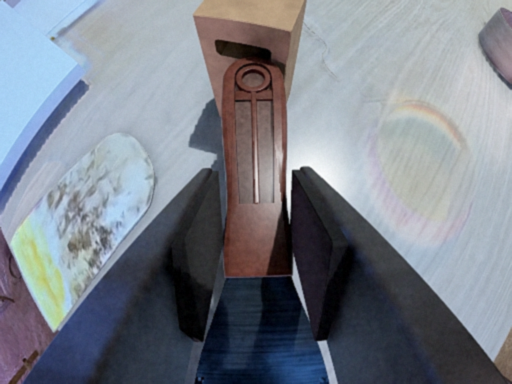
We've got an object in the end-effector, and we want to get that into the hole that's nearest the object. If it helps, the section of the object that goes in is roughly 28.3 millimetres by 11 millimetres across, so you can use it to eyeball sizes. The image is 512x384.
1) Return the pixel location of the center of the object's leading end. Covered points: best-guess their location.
(252, 61)

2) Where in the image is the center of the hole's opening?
(242, 51)

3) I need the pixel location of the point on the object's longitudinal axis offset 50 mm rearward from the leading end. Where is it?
(254, 153)

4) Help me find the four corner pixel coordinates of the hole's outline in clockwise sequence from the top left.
(213, 38), (271, 49), (270, 66), (217, 54)

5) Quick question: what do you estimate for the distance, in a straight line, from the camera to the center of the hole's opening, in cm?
13.1 cm

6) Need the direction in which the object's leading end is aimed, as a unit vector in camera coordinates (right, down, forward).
[-0.02, -0.97, 0.23]

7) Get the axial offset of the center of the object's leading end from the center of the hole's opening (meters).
0.0016 m

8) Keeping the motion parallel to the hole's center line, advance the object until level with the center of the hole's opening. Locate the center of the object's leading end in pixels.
(253, 59)

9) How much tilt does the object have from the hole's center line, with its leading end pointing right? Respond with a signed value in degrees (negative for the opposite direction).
-18

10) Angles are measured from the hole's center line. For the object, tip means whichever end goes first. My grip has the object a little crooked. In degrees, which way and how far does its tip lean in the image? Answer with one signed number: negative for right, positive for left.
18°

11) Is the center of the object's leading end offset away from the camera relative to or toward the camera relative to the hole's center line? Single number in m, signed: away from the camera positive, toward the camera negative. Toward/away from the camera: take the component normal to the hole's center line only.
0.0021

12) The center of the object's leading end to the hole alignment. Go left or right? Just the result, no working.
left

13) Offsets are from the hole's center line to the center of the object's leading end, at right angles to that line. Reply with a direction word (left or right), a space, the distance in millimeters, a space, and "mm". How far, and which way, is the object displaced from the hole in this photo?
right 6.7 mm

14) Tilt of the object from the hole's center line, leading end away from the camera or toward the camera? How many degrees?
away, 7 deg
